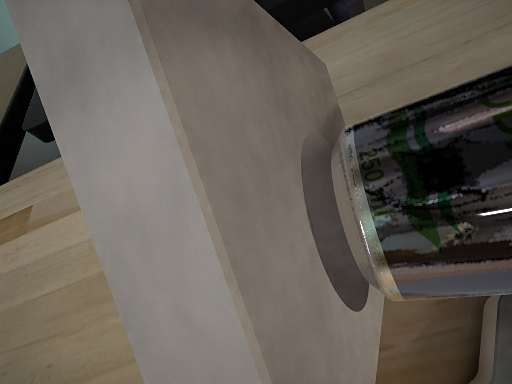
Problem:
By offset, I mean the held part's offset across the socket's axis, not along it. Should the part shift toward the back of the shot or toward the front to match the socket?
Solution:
Toward the front
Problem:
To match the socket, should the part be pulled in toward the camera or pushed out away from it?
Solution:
Pulled in
